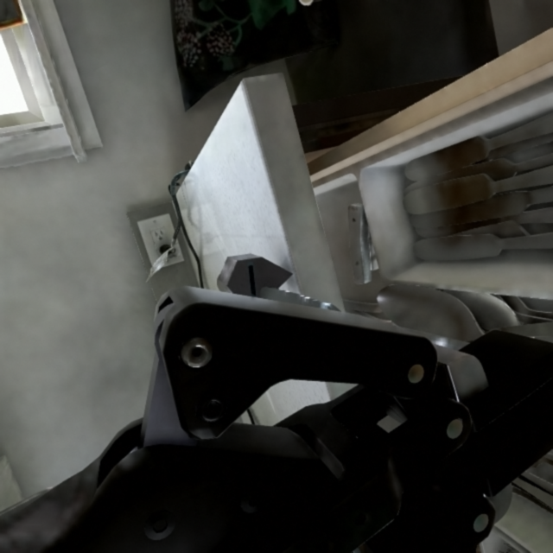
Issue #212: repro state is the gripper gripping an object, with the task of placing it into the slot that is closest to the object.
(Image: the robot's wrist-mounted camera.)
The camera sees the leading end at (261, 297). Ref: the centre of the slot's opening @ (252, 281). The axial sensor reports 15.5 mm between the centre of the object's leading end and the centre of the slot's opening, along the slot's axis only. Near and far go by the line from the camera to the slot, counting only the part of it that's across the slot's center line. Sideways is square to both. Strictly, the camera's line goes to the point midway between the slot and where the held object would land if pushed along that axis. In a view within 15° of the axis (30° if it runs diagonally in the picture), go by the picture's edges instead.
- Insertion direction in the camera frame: [-0.38, -0.15, 0.91]

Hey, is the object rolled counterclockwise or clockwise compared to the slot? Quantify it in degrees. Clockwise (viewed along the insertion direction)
Counterclockwise, 13.6°

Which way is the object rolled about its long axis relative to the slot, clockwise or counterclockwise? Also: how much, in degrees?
Counterclockwise, 13.6°

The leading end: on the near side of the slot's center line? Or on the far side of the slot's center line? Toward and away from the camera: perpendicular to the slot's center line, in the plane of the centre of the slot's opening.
Far side

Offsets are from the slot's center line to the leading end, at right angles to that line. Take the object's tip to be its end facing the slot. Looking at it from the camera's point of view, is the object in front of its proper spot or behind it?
behind
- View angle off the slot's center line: 20.9°
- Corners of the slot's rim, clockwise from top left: (248, 265), (252, 264), (256, 296), (251, 297)
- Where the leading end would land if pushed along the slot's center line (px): (254, 293)
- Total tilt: 6.1°
